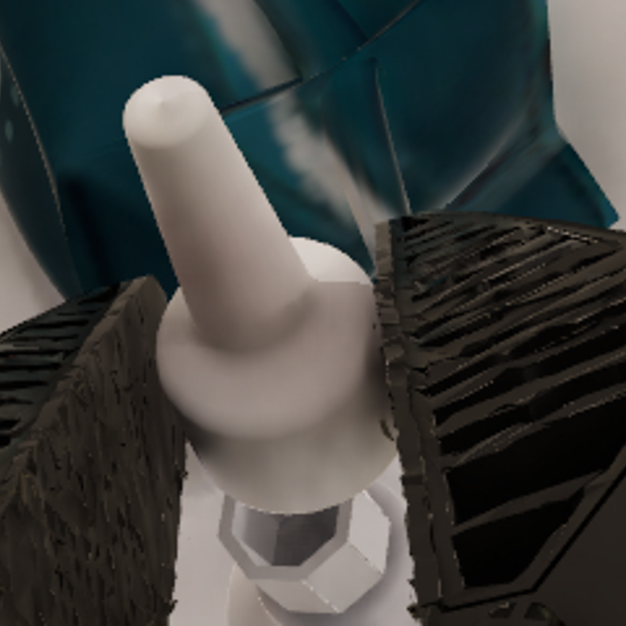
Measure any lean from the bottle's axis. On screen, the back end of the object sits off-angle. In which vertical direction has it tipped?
Up
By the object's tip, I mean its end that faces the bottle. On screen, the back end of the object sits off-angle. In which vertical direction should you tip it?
Down
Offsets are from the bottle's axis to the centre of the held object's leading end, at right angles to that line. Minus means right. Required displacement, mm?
11.1 mm
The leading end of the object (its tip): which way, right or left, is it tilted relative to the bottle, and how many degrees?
Left, 6.4°
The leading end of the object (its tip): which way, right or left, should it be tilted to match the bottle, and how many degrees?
Right, 6.4°
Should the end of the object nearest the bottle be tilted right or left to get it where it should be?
right
